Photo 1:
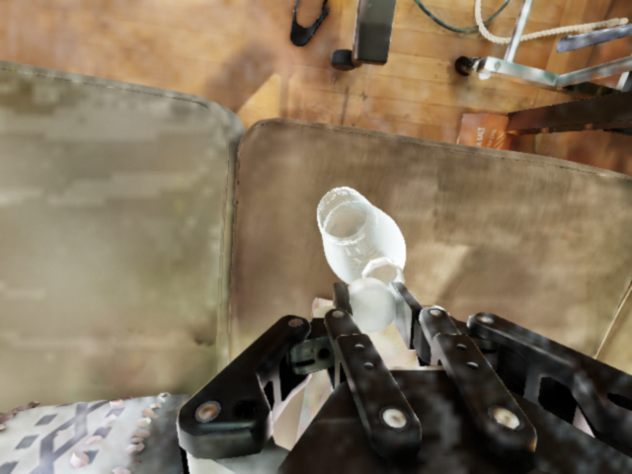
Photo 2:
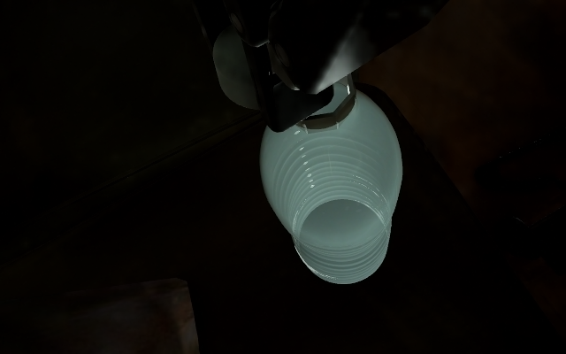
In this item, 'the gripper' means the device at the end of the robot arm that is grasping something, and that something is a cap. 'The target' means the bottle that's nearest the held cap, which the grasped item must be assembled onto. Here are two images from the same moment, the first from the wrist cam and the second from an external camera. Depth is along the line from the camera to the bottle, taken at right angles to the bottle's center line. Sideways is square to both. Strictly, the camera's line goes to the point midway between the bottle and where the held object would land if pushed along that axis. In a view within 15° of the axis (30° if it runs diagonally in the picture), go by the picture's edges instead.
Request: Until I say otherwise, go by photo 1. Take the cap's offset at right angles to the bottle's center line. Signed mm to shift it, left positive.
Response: -15.0 mm
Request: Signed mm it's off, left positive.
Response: 15.0 mm
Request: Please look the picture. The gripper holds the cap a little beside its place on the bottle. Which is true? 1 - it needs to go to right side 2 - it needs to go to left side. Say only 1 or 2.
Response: 1
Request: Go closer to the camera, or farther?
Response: Closer.
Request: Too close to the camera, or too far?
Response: Too far.
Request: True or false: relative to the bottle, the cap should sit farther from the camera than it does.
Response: False
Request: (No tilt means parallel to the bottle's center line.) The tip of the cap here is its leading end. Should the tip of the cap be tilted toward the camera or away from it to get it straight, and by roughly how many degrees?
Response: Toward the camera, 9°
